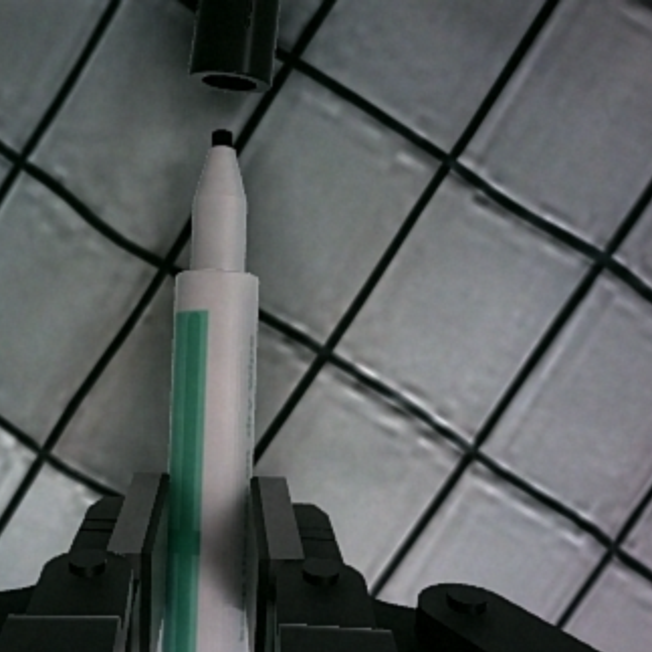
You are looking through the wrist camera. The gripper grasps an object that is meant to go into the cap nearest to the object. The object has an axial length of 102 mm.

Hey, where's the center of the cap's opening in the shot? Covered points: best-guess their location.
[229, 83]
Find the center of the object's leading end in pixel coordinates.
[222, 133]
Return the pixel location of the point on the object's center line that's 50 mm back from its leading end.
[212, 400]
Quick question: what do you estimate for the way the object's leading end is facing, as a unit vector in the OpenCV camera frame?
[0.04, -1.00, 0.06]
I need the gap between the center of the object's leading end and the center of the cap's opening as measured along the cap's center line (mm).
9.6 mm
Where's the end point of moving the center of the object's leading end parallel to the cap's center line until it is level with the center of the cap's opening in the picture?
[228, 80]
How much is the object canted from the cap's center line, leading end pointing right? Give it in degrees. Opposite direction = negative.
-5
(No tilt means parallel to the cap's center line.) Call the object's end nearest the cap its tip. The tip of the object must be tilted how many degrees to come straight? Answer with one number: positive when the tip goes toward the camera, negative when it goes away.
+11°
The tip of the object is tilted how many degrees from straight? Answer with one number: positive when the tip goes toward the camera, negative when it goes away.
-11°
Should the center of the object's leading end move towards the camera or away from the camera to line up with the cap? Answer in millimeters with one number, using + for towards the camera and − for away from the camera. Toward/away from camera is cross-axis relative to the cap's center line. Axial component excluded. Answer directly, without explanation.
-1.9
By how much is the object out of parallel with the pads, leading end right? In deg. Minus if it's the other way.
0
